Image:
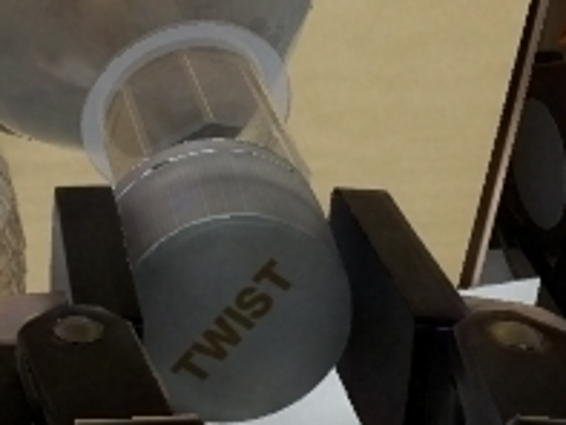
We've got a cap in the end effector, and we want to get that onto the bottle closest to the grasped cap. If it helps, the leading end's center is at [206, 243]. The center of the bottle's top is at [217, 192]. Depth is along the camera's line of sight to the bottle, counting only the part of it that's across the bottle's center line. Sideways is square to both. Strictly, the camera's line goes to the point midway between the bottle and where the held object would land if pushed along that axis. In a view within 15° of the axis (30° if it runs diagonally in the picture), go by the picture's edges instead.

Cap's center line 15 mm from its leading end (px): [225, 296]
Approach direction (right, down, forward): [-0.10, -0.52, 0.85]
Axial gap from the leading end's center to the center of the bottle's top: 6 mm
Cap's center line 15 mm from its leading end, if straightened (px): [233, 316]
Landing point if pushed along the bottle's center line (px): [196, 217]
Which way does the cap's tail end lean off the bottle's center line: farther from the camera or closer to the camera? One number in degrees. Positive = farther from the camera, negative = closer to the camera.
-13
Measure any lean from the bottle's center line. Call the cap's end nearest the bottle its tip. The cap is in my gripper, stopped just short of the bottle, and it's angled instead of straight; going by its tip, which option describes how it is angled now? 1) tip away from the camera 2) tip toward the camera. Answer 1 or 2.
1
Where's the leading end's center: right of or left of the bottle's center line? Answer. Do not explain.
Left
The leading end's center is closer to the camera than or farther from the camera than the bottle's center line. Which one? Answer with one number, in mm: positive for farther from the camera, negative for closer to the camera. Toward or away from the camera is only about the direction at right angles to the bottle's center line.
3
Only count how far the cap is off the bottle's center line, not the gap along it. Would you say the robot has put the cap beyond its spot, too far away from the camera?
Yes
